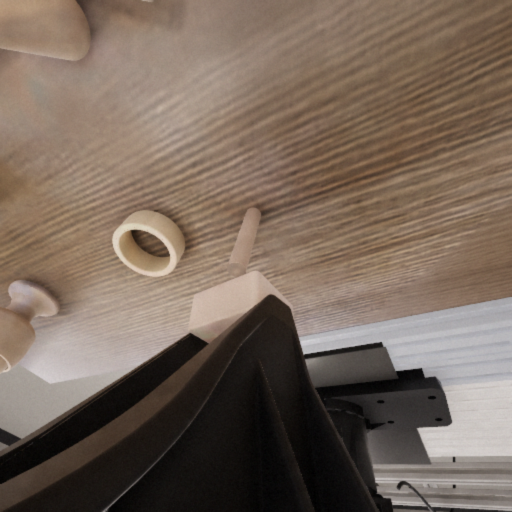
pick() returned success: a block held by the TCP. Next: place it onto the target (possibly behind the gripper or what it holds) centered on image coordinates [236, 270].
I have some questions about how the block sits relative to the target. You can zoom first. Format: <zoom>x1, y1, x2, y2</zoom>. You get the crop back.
<zoom>180, 210, 320, 350</zoom>
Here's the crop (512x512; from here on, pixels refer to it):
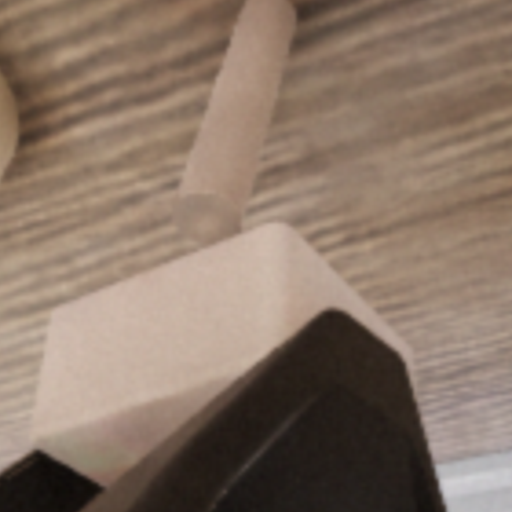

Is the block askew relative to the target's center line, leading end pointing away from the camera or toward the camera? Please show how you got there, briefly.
Leading end at (236, 331)
10 mm back along its center line: (233, 413)
If it were straight, that would be at (219, 403)
The difference has a component of 8.1 px away from the camera
At about 6.08 px/mm, that's 8.1 / 6.08 = 1.3 mm
Its tail end leans asin(1.3 / 10) = 7° that way, so its leading end points toward the camera
So: Toward

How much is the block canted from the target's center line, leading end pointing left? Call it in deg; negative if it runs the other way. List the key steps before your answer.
Leading end at (236, 331)
10 mm back along its center line: (233, 413)
If it were straight, that would be at (219, 403)
The difference has a component of 16.3 px right
At about 9.67 px/mm, that's 16.3 / 9.67 = 1.7 mm
Its tail end leans asin(1.7 / 10) = 10° that way, so its leading end points left
So: 10

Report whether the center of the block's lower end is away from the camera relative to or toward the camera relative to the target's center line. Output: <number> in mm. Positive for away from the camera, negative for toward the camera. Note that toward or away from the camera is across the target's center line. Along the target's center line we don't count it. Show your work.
Leading end at (236, 331), target at (206, 219)
Gap along the axis ≈ 14.3 mm
Pushed straight on, it lands at (257, 244)
Its miss has a component of 10.9 px away from the camera
Scale that way ≈ 6.08 px/mm
Offset = 10.9 / 6.08 = 1.8 mm
So: 1.8

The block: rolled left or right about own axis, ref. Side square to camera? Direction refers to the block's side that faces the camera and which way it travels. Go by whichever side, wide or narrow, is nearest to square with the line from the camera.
Left

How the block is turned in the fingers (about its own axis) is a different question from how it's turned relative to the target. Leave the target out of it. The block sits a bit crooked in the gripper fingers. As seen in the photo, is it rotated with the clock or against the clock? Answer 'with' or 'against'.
with
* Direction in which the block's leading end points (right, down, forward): [0.01, -0.74, 0.67]
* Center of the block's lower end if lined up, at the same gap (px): (180, 305)
